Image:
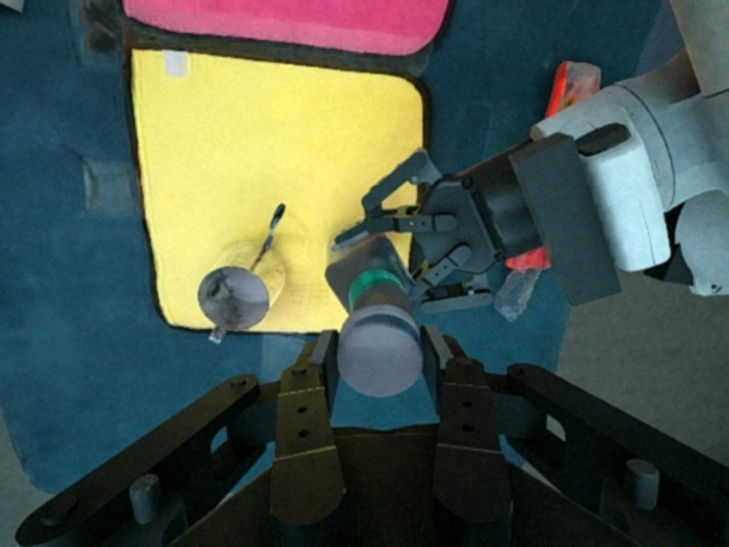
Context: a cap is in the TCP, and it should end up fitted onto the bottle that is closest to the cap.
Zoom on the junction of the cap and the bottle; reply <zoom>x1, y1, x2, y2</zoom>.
<zoom>330, 250, 480, 400</zoom>
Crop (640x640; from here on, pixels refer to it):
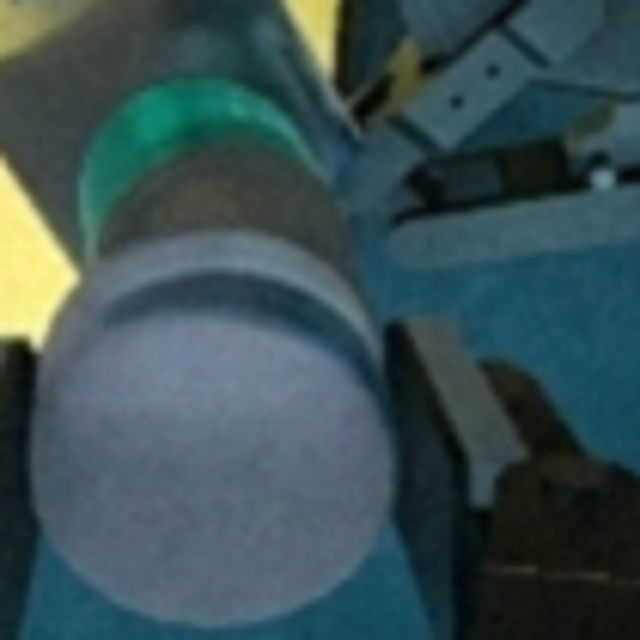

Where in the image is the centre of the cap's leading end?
[208, 377]

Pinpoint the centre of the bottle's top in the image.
[254, 349]

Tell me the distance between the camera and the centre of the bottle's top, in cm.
18.4 cm

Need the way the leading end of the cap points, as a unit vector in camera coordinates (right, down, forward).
[0.02, -0.33, 0.94]

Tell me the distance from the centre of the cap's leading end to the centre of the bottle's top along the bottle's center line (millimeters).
14.3

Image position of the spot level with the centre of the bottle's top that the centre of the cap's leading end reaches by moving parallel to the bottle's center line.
[193, 321]

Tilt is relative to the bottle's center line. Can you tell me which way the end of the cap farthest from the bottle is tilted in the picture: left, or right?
Left

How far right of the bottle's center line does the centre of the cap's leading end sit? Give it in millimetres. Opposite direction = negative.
-6.3

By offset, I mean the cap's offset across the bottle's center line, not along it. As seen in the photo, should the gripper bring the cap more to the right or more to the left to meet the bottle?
It should bring it more to the right.

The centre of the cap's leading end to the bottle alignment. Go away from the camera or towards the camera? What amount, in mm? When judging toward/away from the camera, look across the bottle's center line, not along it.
6.3 mm away

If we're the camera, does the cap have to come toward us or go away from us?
away from us
